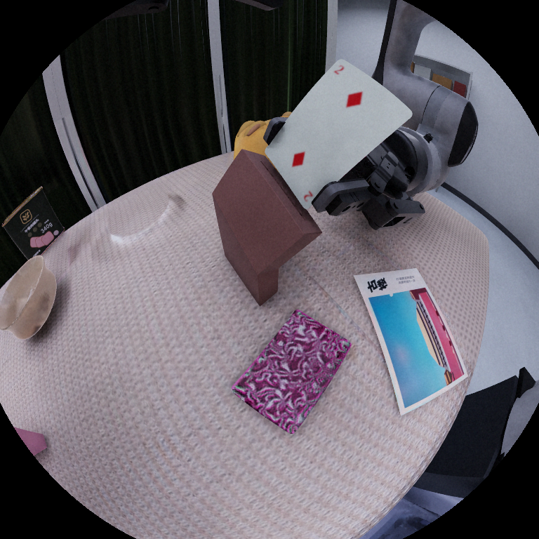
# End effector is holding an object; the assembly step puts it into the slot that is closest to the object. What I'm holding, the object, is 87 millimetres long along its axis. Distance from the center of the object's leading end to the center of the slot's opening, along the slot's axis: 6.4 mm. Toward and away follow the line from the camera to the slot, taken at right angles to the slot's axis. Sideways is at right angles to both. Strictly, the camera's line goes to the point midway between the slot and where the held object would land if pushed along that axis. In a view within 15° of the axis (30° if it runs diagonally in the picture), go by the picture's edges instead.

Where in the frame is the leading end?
[283, 178]
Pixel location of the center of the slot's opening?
[281, 187]
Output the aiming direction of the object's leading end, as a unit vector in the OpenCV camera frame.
[-0.53, 0.43, 0.74]
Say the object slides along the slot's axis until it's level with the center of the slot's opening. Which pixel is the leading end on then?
[277, 184]
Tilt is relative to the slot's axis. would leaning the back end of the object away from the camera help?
yes
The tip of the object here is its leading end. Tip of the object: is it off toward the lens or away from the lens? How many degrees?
Away from the lens, 7.9°
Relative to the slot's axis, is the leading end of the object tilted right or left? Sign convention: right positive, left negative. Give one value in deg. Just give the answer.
1.9
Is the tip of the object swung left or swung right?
It's swung right.
